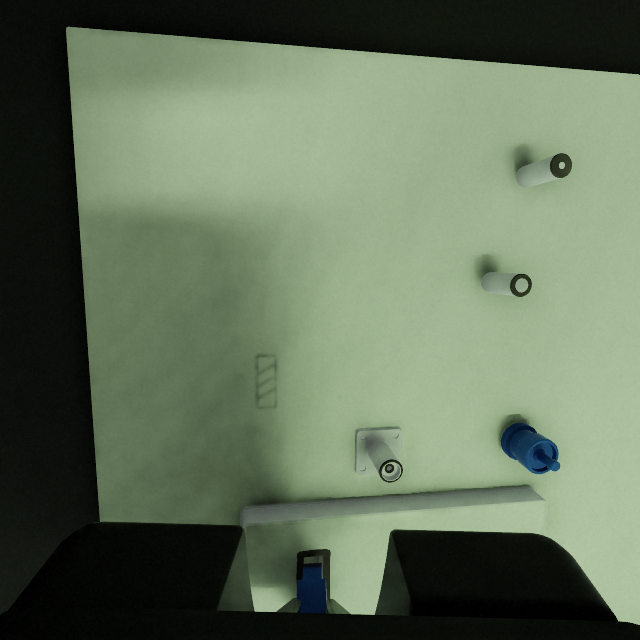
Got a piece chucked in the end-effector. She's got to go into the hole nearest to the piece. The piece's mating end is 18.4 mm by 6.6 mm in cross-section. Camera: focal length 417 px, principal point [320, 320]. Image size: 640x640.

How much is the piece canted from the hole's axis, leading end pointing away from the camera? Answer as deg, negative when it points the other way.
2.7
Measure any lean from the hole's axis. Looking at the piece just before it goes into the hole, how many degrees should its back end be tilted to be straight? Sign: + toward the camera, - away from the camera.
-2.7°
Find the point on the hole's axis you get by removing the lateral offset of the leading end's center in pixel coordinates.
[314, 587]
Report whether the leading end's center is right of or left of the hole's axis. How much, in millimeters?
left, 0.1 mm
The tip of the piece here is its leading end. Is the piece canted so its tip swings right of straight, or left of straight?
Right
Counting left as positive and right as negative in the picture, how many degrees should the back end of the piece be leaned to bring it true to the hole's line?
-8.5°
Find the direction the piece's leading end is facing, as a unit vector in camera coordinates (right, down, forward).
[0.01, -0.12, 0.99]
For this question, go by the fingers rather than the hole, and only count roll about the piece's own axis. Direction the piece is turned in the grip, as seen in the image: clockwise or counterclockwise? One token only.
counterclockwise
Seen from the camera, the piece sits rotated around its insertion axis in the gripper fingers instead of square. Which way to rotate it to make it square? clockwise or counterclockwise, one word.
clockwise
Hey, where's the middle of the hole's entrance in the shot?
[313, 580]
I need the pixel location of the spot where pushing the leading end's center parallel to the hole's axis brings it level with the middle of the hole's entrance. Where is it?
[313, 580]
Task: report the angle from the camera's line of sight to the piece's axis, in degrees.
39.4°
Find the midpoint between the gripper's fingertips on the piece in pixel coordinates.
[311, 611]
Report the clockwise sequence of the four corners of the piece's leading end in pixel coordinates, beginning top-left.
[303, 563], [321, 562], [325, 609], [306, 610]
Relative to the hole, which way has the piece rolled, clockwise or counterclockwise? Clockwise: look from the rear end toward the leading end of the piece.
counterclockwise
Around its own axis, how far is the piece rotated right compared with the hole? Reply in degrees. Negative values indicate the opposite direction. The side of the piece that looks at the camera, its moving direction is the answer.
-4.4
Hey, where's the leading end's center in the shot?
[314, 586]
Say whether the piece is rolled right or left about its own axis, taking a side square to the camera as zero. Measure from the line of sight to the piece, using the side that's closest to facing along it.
left
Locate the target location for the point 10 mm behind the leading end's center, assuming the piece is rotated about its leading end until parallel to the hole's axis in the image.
[318, 609]
